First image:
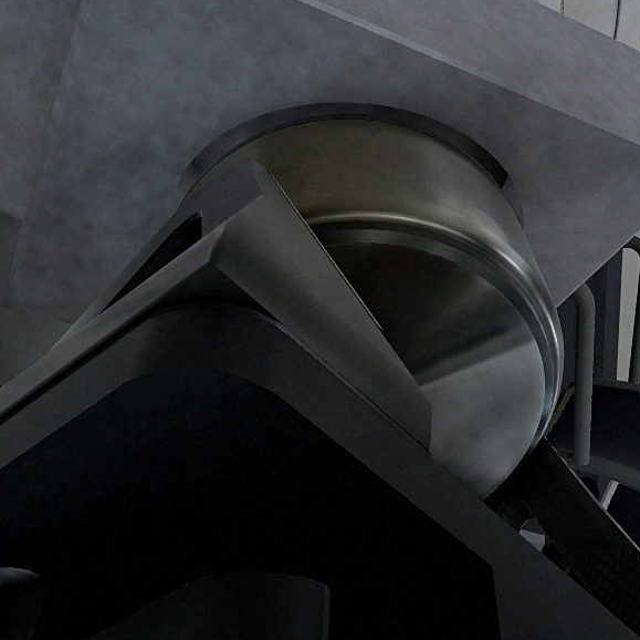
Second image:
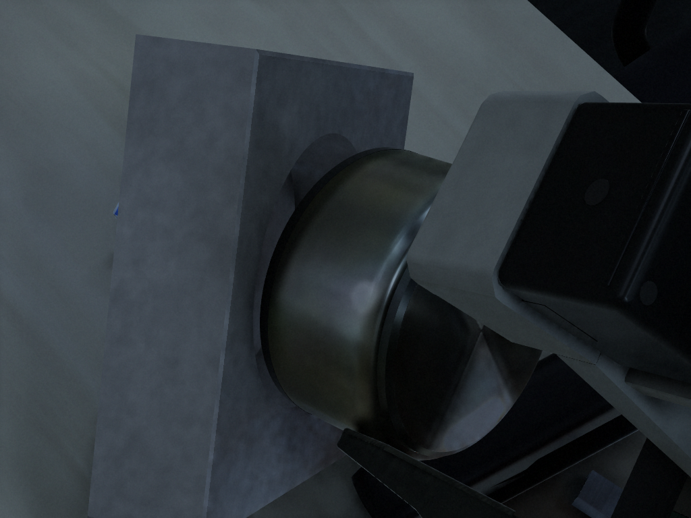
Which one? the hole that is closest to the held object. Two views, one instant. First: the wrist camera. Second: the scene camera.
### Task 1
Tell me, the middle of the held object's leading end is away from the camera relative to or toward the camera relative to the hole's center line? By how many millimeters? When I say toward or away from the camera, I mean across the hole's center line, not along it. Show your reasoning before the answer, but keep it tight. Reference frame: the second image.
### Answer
The second image: leading end at [362, 283], hole at [316, 271]
The first image: leading end at [348, 284], hole at [350, 236]
Let g be the gap along the axis, d the offset away from the second image's camera, and s the offset downward in the second image
s ≈ 0.7 mm
In the second image it looks 12.2 mm out along the axis: 0.93 g + 0.37 d = 12.2
In the first image it looks -0.1 mm across the axis (right is positive): -0.54 d - 0.84 s = -0.1
Solving: g = 13.5 mm, d = -0.9 mm
So: 0.9 mm toward
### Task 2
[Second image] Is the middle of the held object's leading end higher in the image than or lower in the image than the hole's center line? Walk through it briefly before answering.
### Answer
Leading end at [362, 283], hole at [316, 271]
Gap along the axis ≈ 13.5 mm
Pushed straight in, it lands at [314, 273]
Its miss has a component of 2.8 px down in the image
Scale that way ≈ 3.88 px/mm
Offset = 2.8 / 3.88 = 0.7 mm
So: lower
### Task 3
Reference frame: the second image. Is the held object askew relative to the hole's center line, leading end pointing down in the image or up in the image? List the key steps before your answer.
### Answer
Leading end at [362, 283]
30 mm back along its center line: [454, 319]
If it were straight, that would be at [475, 304]
The difference has a component of 18.6 px down in the image
At about 4.14 px/mm, that's 18.6 / 4.14 = 4.5 mm
Its tail end leans asin(4.5 / 30) = 9° that way, so its leading end points up in the image
So: up
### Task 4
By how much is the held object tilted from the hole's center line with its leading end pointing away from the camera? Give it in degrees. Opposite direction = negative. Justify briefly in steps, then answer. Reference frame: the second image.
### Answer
If it were straight, the held object would be seen about 70° from end-on
It's seen about 52° from end-on
Its tail end leans 70 - 52 = 18° toward the camera, so its leading end points away from the camera
So: 18
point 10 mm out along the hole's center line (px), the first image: [349, 274]
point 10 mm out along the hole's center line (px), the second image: [351, 278]
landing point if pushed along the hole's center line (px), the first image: [350, 232]
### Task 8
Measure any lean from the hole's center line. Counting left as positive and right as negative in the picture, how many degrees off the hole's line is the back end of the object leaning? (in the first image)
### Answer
-3°
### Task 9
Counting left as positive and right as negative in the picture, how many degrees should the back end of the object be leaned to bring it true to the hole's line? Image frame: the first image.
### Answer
3°
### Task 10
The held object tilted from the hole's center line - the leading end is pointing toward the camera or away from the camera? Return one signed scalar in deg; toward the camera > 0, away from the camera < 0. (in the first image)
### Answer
-21
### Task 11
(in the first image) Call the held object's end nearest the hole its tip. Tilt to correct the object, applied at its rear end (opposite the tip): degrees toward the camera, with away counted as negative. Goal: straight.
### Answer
-21°
